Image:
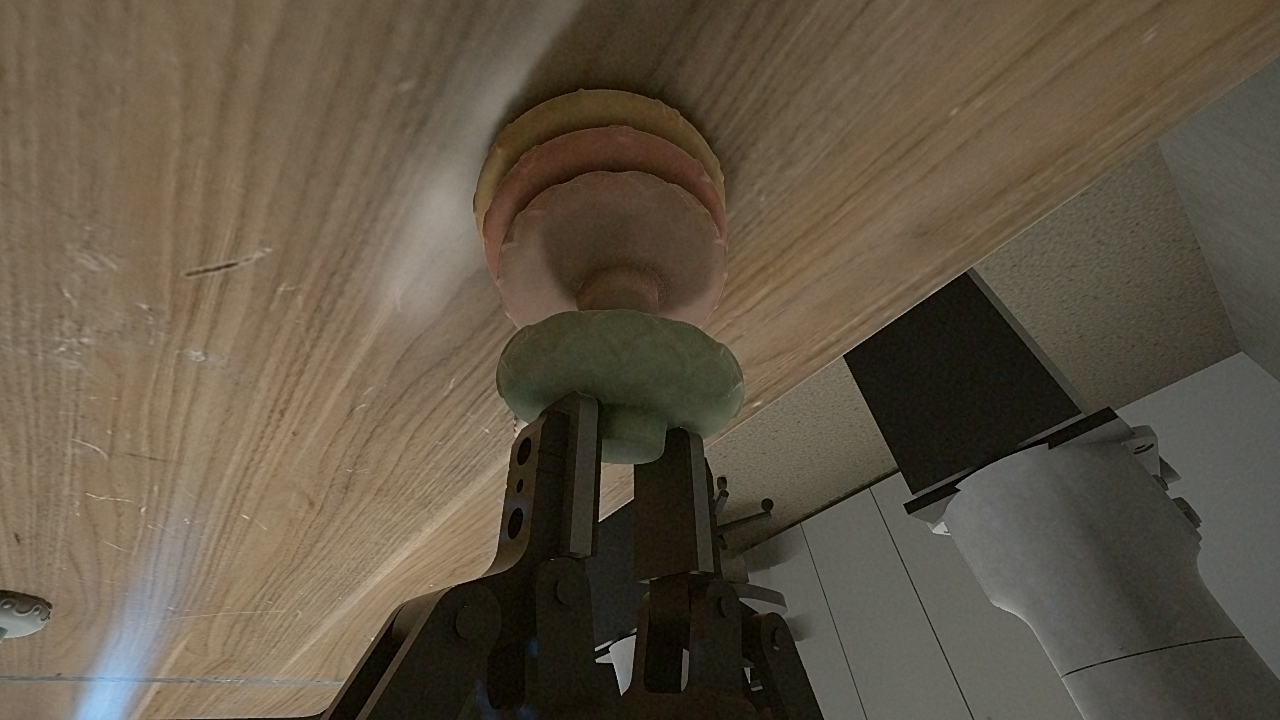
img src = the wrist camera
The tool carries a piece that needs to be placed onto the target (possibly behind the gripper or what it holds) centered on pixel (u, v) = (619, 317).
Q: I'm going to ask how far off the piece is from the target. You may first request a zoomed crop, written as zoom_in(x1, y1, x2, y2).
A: zoom_in(470, 180, 840, 550)
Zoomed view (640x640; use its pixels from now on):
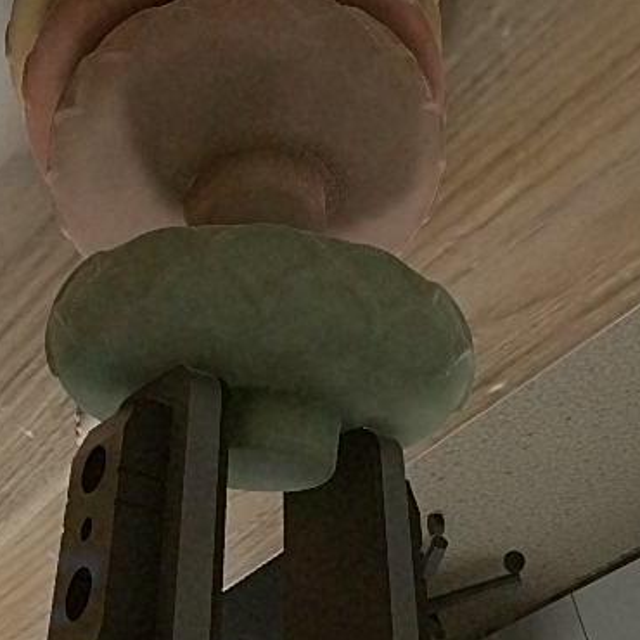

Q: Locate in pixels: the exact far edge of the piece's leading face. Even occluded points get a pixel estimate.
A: (283, 386)

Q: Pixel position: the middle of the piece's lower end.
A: (265, 315)

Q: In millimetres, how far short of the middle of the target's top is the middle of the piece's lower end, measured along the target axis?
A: 21.6 mm

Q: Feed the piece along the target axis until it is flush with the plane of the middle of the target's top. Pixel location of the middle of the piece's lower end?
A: (252, 225)

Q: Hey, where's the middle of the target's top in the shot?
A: (258, 238)

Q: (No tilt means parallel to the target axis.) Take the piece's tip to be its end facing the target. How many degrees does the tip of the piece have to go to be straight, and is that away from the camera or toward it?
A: 15°, away from the camera

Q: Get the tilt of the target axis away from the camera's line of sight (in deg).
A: 44

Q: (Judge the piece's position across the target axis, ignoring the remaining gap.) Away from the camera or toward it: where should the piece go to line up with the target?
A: Away from it

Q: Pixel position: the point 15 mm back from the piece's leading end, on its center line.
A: (257, 401)

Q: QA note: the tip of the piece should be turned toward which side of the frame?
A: Left

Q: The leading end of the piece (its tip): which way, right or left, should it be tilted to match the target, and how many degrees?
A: Left, 12°

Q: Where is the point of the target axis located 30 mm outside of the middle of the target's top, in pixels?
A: (276, 367)
